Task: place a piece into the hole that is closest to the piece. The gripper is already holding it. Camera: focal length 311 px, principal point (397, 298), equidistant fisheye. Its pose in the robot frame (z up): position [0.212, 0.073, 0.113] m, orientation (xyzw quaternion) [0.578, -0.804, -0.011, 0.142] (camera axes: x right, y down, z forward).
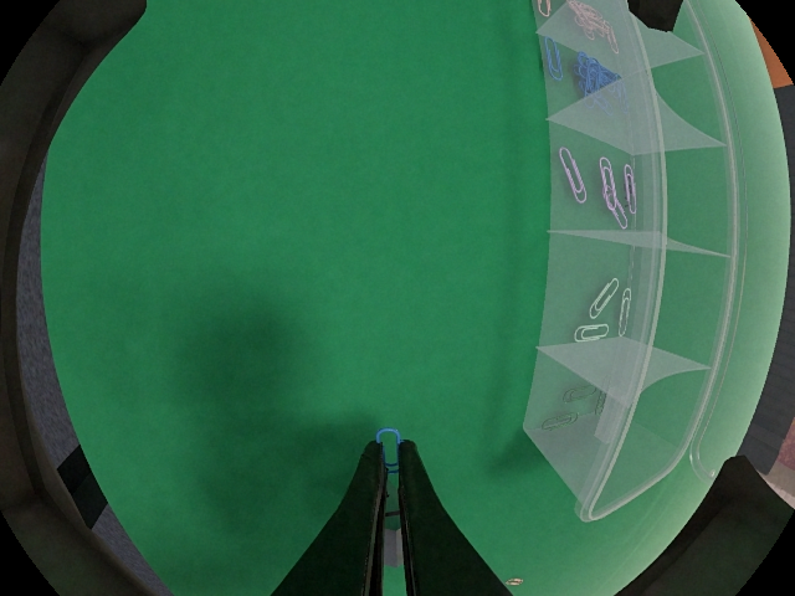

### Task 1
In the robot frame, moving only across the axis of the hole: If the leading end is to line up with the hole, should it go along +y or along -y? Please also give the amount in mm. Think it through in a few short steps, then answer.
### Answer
Move right ≈ -0.7 mm, along [-0.29, -0.94, 0.18]
Move to the far side ≈ -4.0 mm, along [-0.05, -0.17, -0.98]
y: -0.7 × -0.94 + -4.0 × -0.17 = 1.3 mm
=> +y, 1.3 mm

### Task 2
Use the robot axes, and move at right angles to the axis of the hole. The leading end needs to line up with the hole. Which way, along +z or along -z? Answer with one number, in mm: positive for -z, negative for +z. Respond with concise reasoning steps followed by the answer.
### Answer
Move right ≈ -0.7 mm, along [-0.29, -0.94, 0.18]
Move to the far side ≈ -4.0 mm, along [-0.05, -0.17, -0.98]
z: -0.7 × 0.18 + -4.0 × -0.98 = 3.8 mm
=> -3.8

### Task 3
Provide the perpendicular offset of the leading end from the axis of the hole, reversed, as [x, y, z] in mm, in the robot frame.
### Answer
[0.4, 1.3, 3.8]

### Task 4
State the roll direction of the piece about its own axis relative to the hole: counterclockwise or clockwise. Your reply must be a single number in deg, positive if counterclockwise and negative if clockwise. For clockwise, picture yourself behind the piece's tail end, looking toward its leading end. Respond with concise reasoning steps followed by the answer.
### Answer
Across its leading end, its midline runs from (383, 472) to (400, 472)
Matched to the hole, that would run from (383, 474) to (400, 471)
So it's rolled about 12° clockwise
=> -12

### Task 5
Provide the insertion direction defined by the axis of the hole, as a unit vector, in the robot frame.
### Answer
[-0.96, 0.29, 0.00]

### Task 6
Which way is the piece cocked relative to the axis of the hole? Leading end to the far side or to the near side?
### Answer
far side

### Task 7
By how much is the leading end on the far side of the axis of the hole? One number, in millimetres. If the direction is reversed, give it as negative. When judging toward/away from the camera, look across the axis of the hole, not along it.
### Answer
4.0

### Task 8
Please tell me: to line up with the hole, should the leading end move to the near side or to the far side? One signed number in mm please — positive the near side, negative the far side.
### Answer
4.0

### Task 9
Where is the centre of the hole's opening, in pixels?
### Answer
(391, 513)

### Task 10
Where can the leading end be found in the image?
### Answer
(391, 472)

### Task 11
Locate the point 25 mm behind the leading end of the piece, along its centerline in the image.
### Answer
(390, 434)

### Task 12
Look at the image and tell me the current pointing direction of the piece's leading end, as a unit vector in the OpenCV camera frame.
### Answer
[0.01, 0.87, 0.49]

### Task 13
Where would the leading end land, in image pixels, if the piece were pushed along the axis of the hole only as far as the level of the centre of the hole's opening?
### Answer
(392, 506)

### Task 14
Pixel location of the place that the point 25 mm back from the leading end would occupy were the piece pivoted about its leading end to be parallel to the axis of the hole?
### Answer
(390, 417)

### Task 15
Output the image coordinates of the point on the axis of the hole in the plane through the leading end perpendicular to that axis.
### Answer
(390, 480)
